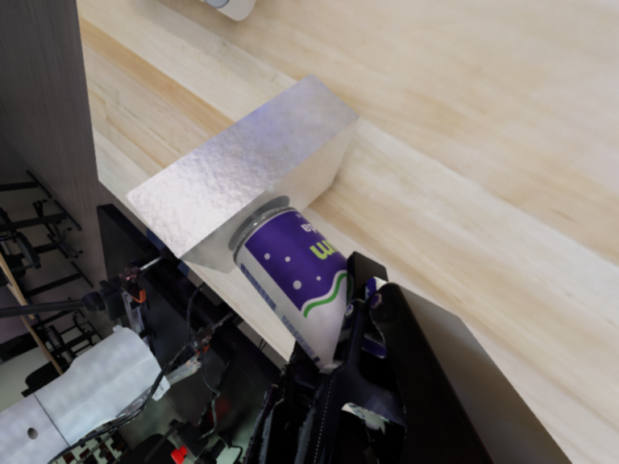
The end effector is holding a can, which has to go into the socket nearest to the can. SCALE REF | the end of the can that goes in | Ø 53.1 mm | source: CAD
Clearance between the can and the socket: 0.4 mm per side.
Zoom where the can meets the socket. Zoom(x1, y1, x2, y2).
zoom(140, 180, 390, 430)
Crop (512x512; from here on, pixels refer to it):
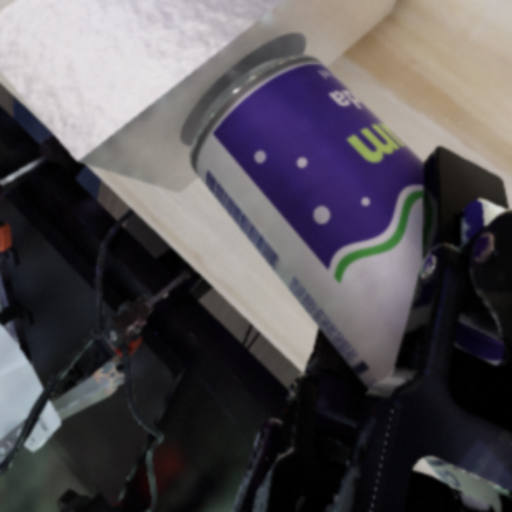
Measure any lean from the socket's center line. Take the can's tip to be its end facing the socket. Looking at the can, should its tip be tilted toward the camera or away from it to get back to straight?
toward
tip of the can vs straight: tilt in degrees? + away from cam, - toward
+11°
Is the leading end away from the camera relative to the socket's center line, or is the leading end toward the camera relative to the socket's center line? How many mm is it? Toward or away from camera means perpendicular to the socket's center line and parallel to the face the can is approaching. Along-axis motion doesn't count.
Toward, 3.7 mm
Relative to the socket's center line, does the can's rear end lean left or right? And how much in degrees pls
Left, 1°
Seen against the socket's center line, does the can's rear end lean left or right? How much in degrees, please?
Left, 1°
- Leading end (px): (253, 108)
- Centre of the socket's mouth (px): (247, 91)
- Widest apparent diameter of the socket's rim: 162 px
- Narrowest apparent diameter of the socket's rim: 48 px
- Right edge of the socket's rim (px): (306, 39)
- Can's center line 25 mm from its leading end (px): (302, 162)
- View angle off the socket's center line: 73°
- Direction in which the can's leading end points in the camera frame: [-0.67, -0.67, 0.30]
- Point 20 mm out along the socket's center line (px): (287, 133)
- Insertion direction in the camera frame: [-0.69, -0.71, 0.12]
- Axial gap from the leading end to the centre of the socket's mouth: 6.7 mm
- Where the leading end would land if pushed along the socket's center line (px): (239, 93)
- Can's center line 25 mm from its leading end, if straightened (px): (304, 163)
